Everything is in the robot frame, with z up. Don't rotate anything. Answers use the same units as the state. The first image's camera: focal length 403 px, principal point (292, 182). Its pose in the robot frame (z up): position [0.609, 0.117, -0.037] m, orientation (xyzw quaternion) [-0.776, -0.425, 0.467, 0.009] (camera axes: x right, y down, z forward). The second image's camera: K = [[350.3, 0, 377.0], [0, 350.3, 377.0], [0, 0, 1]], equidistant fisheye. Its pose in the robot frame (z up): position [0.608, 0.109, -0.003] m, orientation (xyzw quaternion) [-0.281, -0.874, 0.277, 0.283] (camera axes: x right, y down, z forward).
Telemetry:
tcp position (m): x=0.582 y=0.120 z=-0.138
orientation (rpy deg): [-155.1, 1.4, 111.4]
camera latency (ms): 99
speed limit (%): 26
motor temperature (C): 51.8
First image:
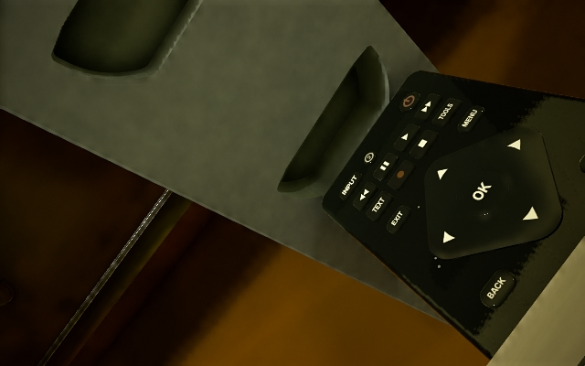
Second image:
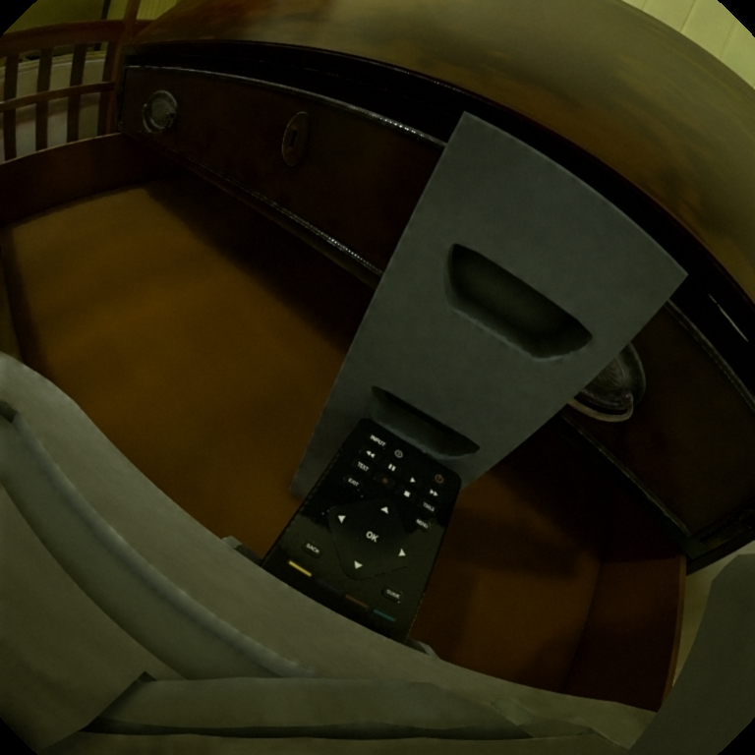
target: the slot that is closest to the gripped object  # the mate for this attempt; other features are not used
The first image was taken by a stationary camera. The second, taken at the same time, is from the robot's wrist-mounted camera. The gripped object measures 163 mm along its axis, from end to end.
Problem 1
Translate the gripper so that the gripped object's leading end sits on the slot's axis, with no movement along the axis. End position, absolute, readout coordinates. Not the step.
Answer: x=0.583 y=0.118 z=-0.125
